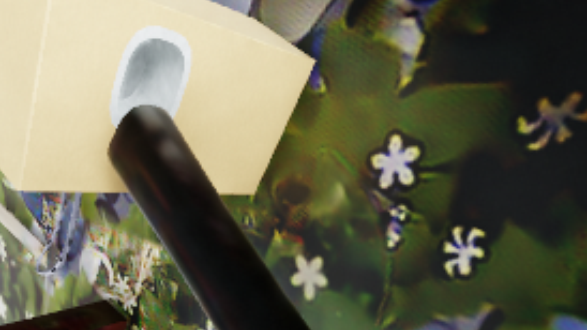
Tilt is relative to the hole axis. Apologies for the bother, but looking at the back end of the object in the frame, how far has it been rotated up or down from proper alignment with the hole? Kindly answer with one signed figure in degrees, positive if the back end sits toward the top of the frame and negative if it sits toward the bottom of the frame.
-12°
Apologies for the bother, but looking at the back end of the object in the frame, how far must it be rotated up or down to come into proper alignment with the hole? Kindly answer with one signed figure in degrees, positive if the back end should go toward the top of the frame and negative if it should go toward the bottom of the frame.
+12°
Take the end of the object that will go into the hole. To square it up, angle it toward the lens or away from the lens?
Away from the lens
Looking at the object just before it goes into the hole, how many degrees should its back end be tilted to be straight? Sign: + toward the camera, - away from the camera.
+3°
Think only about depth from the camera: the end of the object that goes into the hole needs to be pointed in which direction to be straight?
Away from the camera
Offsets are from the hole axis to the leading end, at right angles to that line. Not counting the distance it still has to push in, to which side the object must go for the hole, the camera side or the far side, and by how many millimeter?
To the camera side, 5.0 mm.
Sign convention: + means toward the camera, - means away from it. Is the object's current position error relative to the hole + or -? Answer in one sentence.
The error is -.
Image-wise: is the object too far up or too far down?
Too far down
